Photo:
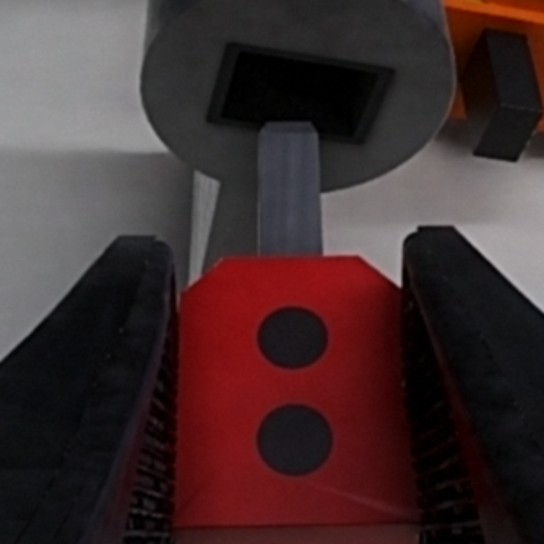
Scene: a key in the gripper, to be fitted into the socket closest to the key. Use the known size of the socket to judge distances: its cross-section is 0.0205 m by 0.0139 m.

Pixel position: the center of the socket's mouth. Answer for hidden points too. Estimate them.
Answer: (298, 96)

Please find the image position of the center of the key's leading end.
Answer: (288, 123)

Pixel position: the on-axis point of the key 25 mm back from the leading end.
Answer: (291, 276)

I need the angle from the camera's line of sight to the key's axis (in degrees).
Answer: 48.6

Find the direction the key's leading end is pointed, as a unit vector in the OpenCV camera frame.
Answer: [-0.02, -0.73, 0.68]

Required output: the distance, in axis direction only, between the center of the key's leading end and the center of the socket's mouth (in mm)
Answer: 7.3

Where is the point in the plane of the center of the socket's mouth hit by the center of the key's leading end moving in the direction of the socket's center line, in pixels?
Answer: (286, 86)

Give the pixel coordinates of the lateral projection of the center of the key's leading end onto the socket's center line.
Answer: (300, 133)

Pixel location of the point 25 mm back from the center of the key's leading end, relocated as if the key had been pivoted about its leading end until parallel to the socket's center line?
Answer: (293, 272)

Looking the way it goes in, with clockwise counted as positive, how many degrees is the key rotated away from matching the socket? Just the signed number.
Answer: -14.3

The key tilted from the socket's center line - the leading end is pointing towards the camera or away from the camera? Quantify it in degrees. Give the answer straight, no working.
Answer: 1.9 degrees towards

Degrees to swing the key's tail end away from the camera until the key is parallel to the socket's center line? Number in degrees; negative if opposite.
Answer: -1.9

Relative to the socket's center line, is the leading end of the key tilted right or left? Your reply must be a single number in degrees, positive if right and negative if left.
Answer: 0.6

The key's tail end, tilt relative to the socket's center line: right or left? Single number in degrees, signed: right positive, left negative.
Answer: -0.6

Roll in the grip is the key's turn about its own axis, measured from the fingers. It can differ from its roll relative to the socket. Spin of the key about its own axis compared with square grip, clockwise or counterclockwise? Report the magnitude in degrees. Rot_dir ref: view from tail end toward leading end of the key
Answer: 0.2 degrees clockwise

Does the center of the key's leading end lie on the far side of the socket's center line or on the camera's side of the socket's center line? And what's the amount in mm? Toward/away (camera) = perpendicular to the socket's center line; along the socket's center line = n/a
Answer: 2.0 mm to the camera's side

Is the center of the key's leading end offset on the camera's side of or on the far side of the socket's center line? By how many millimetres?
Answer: 2.0 mm to the camera's side
